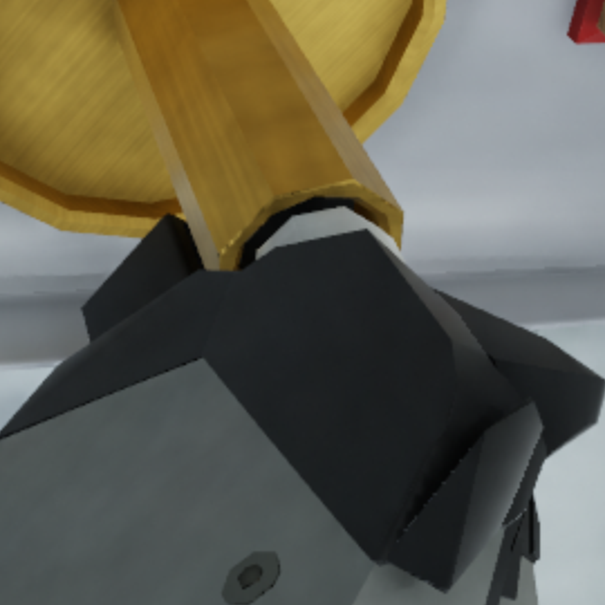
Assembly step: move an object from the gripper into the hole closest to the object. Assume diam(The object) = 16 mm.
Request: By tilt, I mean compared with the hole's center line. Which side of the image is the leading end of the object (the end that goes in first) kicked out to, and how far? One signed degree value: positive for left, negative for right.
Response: -3°
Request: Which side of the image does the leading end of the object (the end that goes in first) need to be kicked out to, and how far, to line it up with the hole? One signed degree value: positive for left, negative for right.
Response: 3°
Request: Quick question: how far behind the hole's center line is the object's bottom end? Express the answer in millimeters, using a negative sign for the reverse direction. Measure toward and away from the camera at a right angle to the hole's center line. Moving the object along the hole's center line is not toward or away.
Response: -4
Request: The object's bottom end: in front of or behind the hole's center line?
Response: In front
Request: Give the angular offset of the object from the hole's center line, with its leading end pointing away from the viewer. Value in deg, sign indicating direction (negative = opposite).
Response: -2
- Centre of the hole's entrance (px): (313,263)
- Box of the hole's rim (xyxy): [236, 199, 388, 321]
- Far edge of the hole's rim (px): (338,310)
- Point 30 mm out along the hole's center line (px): (411,454)
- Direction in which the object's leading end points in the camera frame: [-0.33, -0.71, 0.62]
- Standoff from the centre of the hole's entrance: 3 mm
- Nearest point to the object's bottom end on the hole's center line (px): (322,281)
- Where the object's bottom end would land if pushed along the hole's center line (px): (307,237)
